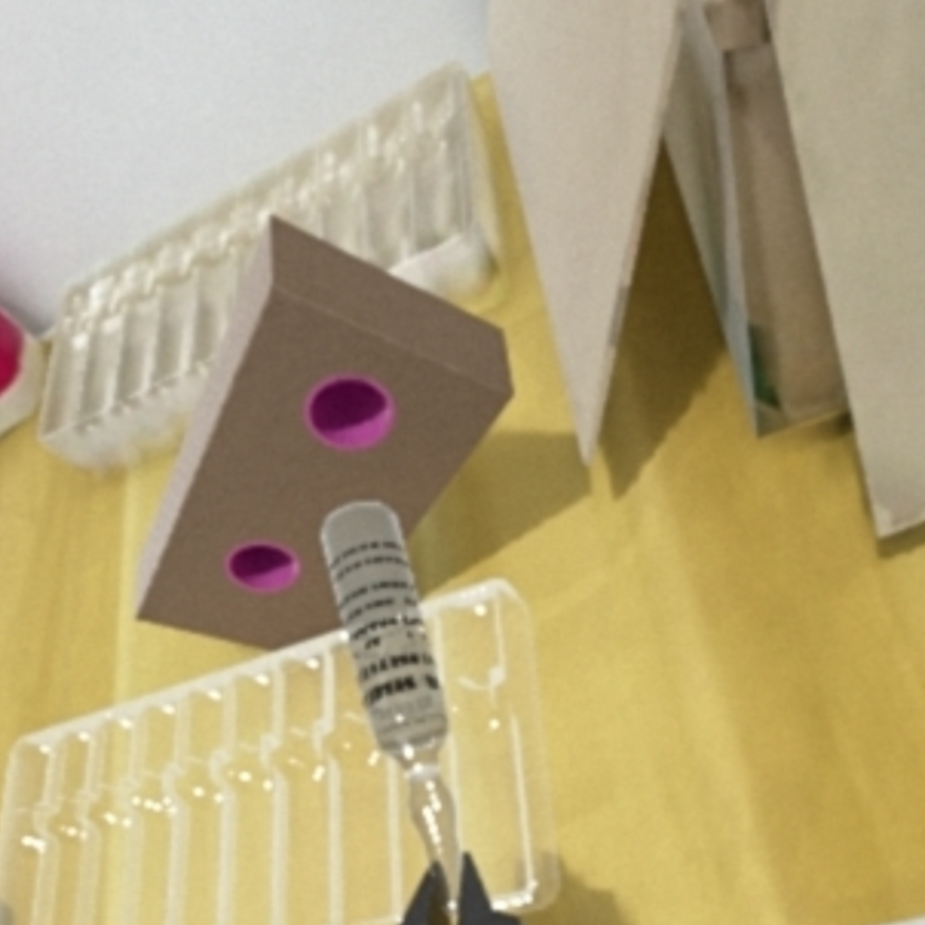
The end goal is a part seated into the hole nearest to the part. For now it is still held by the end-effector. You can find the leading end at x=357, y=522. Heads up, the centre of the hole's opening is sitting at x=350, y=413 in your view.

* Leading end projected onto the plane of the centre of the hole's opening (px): x=351, y=434
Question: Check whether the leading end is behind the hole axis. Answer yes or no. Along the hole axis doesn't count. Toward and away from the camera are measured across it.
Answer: Yes
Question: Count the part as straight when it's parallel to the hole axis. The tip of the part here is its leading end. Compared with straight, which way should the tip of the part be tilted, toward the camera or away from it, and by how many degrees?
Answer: Away from the camera, 12.6°
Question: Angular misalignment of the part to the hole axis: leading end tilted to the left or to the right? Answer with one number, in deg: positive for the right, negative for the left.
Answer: -9.9
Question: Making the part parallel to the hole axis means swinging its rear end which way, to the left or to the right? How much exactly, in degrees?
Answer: Left, 9.9°
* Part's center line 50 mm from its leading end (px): x=410, y=724
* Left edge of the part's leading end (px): x=319, y=529
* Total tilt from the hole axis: 16.0°
